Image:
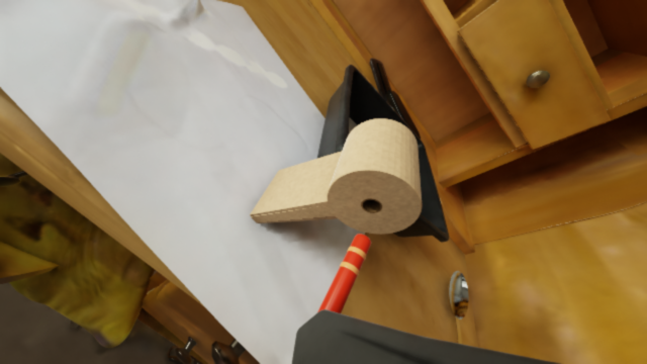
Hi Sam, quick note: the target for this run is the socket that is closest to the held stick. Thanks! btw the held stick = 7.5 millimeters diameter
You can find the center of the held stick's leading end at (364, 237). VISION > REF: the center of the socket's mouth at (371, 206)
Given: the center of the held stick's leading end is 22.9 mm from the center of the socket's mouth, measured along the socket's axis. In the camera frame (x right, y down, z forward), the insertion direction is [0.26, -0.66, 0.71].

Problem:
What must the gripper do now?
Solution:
Tilt the held stick's tail end 14 degrees right and 8 degrees toward the camera, pivoting on its leading end. Move the held stick 1.1 mm right and 5.2 mm away from the camera. Then slide it straight in.
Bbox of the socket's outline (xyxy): [362, 199, 380, 212]
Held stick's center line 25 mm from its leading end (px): (337, 296)
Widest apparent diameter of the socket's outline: 18 px
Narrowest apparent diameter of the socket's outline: 12 px
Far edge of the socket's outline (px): (370, 211)
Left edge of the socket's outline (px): (362, 204)
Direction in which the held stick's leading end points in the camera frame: [0.48, -0.69, 0.54]
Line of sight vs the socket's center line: 48 degrees
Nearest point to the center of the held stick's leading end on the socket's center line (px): (365, 245)
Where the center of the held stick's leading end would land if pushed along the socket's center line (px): (370, 198)
